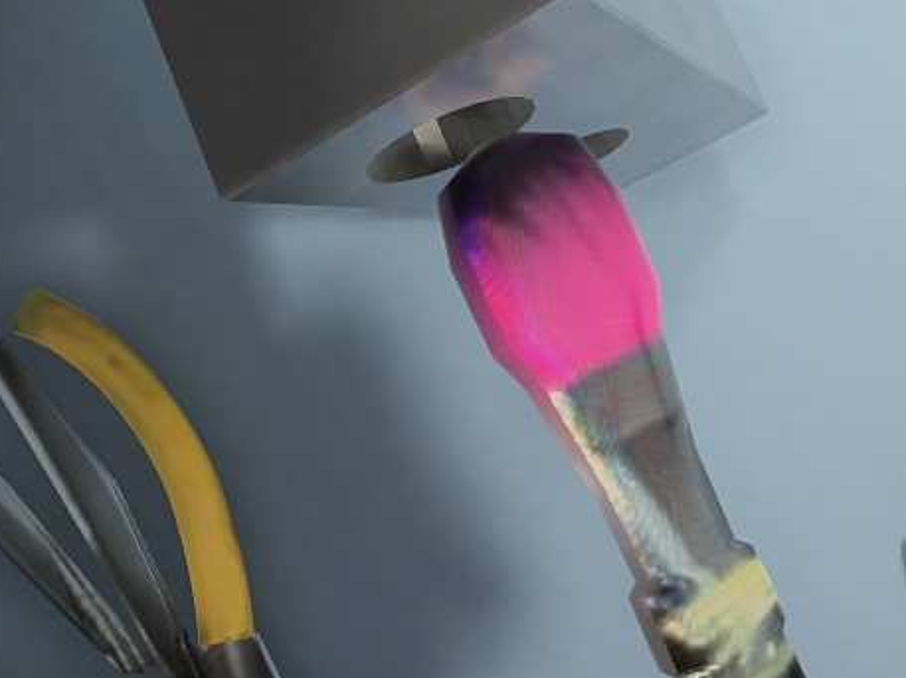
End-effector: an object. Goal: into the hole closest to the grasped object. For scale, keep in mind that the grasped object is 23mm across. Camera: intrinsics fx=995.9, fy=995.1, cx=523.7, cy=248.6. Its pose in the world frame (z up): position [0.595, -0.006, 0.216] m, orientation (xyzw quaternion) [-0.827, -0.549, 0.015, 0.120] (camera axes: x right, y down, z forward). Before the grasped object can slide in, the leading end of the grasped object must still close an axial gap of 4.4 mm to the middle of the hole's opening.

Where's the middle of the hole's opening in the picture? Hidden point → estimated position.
(452, 142)
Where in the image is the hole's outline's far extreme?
(463, 163)
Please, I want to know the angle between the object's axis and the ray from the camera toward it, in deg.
73 degrees
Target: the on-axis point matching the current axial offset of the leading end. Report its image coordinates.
(465, 172)
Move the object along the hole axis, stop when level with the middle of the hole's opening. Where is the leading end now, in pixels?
(483, 116)
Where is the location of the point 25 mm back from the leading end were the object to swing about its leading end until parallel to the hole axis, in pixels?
(577, 328)
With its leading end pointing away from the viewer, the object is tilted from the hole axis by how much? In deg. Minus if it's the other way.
2
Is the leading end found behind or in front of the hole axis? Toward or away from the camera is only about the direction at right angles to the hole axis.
In front
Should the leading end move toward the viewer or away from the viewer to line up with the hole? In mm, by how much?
Away, 4.9 mm
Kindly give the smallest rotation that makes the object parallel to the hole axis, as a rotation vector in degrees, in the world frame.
[0, 2, 0]
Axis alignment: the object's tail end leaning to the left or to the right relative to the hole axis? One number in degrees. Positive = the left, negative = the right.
-1
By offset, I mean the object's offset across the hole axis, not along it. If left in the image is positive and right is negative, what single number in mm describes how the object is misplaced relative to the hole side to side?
-5.1 mm
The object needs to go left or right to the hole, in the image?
Left
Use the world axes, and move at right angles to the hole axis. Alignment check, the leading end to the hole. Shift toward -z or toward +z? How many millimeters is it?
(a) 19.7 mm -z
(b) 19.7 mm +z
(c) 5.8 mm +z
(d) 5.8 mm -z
d
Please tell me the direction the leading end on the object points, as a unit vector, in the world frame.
[-1.00, 0.00, -0.04]
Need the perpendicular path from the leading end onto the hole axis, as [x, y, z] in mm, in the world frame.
[0.0, -4.1, -5.8]
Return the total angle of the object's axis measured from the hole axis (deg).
2 degrees
